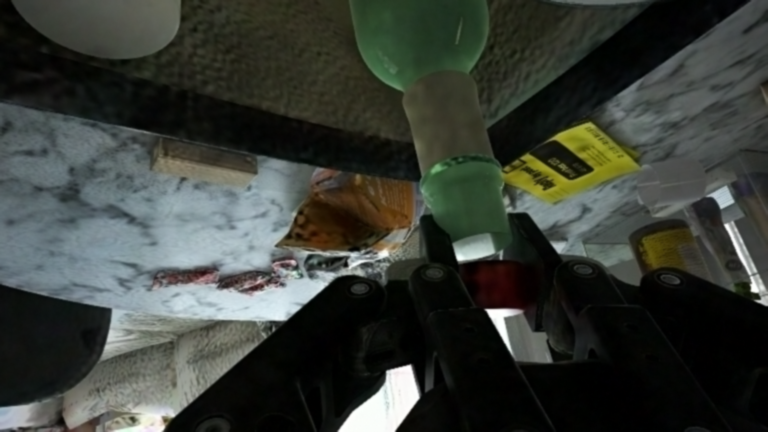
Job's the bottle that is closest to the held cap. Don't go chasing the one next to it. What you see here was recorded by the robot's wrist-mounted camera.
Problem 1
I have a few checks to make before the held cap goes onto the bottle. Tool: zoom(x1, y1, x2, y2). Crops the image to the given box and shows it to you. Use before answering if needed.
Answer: zoom(400, 200, 540, 340)
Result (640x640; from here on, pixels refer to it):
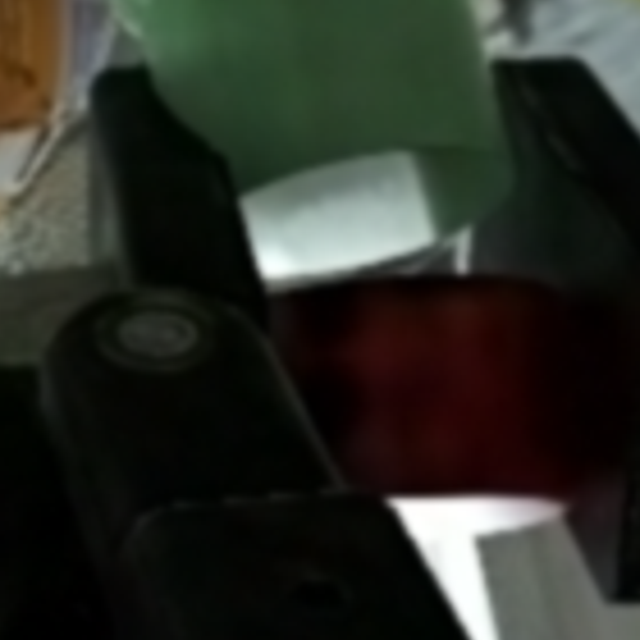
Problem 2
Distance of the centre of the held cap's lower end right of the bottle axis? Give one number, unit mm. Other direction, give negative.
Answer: -0.1
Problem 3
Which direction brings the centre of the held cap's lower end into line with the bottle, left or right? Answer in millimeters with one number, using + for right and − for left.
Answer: +0.1
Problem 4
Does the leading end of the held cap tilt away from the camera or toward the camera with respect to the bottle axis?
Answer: toward
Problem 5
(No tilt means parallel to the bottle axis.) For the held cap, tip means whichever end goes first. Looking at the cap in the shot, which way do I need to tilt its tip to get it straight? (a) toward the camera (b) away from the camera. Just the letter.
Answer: b
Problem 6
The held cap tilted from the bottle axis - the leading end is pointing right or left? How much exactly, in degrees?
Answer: right, 7 deg
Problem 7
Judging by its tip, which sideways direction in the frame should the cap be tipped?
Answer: Left
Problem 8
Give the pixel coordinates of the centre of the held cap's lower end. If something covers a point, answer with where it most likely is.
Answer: (375, 315)
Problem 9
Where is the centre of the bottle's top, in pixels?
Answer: (353, 216)
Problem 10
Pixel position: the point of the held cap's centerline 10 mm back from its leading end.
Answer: (392, 470)
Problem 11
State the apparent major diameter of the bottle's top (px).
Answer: 334 px
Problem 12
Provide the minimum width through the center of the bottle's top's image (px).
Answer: 108 px
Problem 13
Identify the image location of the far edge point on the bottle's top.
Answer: (365, 266)
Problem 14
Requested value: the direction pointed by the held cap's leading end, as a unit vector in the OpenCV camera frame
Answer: [-0.05, -0.95, 0.32]
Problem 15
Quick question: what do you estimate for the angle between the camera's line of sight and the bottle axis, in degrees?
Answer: 71 deg
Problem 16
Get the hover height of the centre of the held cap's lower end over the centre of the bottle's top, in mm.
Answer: 6.8 mm
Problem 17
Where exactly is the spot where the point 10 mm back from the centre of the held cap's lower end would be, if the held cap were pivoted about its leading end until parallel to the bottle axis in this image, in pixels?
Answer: (411, 465)
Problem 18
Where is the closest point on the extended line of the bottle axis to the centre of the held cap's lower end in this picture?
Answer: (376, 313)
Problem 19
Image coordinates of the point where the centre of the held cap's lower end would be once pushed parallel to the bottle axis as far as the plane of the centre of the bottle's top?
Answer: (351, 219)
